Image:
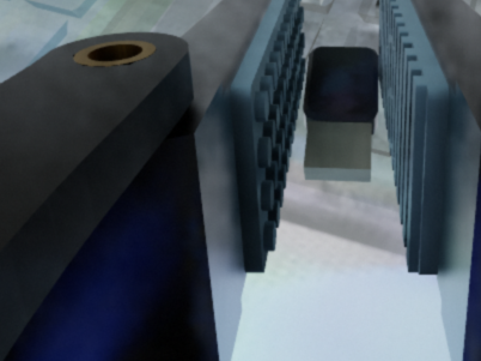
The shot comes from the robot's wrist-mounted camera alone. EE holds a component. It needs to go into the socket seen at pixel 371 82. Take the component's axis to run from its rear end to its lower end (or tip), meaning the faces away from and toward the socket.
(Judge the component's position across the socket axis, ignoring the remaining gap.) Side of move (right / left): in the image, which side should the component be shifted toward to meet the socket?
Right
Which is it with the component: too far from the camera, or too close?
Too close to the camera, 17.8 mm.
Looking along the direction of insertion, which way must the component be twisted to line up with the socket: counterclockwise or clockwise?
clockwise
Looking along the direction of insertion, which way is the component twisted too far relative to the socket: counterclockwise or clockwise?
counterclockwise
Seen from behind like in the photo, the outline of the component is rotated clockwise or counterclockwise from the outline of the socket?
counterclockwise
